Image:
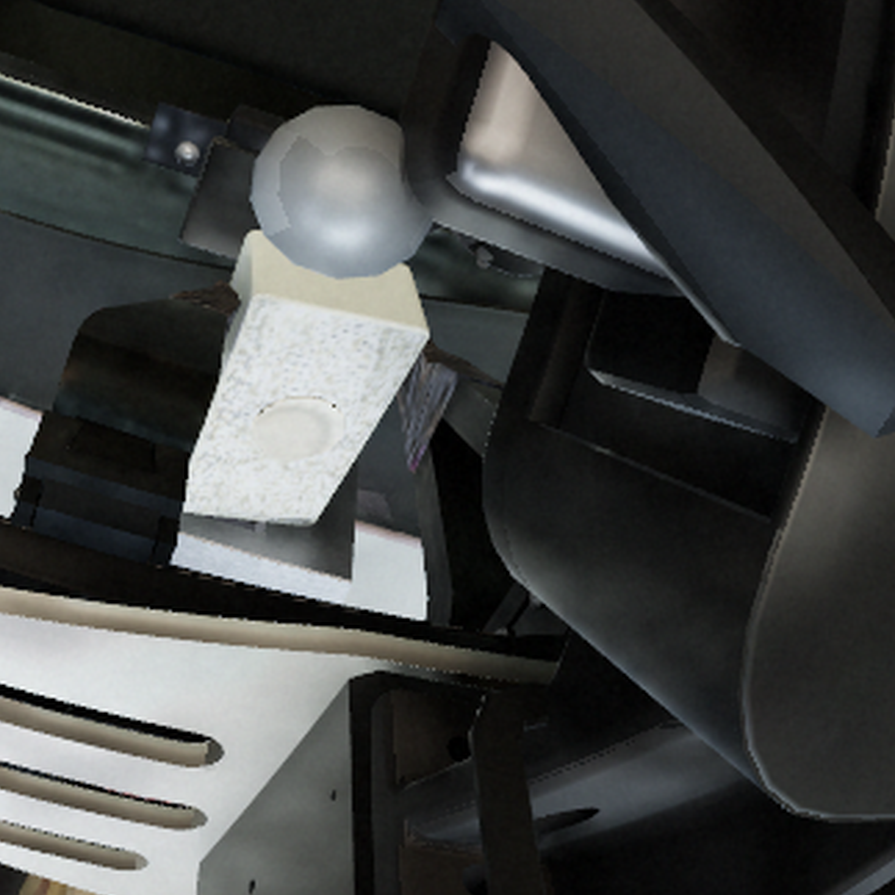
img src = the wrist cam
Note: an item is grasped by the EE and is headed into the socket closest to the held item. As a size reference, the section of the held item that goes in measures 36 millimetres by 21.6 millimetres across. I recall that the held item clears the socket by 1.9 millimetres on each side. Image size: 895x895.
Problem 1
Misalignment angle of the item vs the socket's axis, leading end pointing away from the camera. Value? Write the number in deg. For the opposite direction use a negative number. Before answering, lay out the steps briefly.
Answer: Leading end at (241, 486)
50 mm back along its center line: (303, 345)
If it were straight, that would be at (300, 317)
The difference has a component of 21.2 px nearer to the camera
At about 2.07 px/mm, that's 21.2 / 2.07 = 10.2 mm
Its back end leans asin(10.2 / 50) = 12° that way, so its leading end points further from the camera
Answer: 12
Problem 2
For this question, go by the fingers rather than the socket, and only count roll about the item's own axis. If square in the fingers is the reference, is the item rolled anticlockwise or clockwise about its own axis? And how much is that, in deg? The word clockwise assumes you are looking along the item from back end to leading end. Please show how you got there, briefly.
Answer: Across its leading end, its midline runs from (173, 476) to (307, 494)
Square in the fingers, that would run from (174, 468) to (307, 502)
So it's rolled about 9° anticlockwise
Answer: 9° anticlockwise
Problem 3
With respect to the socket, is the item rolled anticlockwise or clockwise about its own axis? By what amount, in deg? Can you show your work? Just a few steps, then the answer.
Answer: Across its leading end, its midline runs from (173, 476) to (307, 494)
Matched to the socket, that would run from (175, 463) to (307, 507)
So it's rolled about 14° anticlockwise
Answer: 14° anticlockwise
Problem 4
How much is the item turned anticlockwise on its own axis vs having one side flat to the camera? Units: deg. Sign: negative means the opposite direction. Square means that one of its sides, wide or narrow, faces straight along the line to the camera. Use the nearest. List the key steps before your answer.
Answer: Across its leading end, its midline runs from (173, 476) to (307, 494)
Square to the camera, that would run from (178, 458) to (305, 513)
So it's rolled about 21° anticlockwise
Answer: 21
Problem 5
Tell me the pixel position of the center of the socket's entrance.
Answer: (194, 480)
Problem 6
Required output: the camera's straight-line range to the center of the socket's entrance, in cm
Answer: 23.6 cm
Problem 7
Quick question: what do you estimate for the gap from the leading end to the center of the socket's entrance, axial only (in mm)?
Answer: 4.0
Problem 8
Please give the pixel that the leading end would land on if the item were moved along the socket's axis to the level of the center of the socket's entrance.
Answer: (237, 498)
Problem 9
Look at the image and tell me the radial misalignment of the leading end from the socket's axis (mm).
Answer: 11.8
